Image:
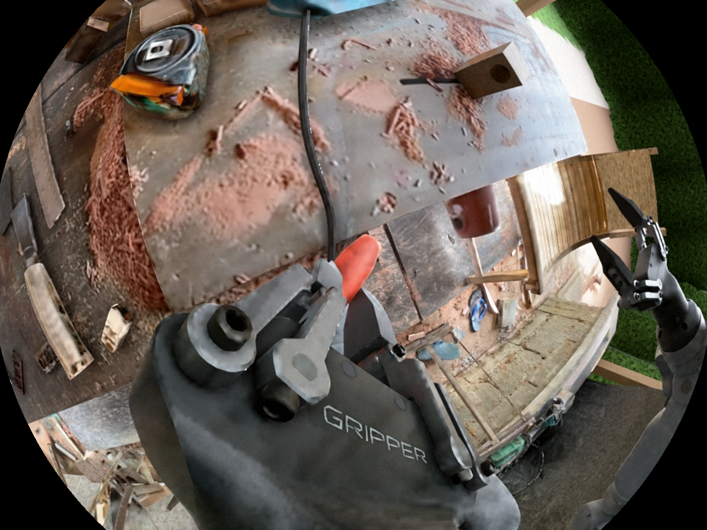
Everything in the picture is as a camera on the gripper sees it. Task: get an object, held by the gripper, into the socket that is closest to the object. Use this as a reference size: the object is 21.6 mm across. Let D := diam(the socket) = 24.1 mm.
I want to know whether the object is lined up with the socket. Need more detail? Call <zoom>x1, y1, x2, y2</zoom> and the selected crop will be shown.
<zoom>240, 0, 610, 370</zoom>
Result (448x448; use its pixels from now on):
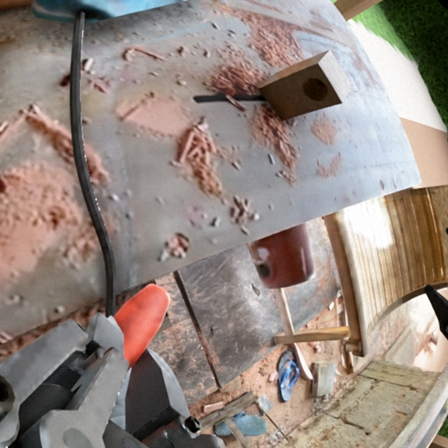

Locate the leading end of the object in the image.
[159, 293]

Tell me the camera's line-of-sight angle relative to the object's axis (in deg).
63°

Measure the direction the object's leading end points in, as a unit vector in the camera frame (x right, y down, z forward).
[0.57, -0.75, 0.35]

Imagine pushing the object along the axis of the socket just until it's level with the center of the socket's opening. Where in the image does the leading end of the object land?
[314, 90]

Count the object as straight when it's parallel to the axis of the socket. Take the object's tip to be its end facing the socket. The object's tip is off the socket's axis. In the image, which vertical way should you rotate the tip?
Up

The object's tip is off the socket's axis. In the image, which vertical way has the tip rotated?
Down
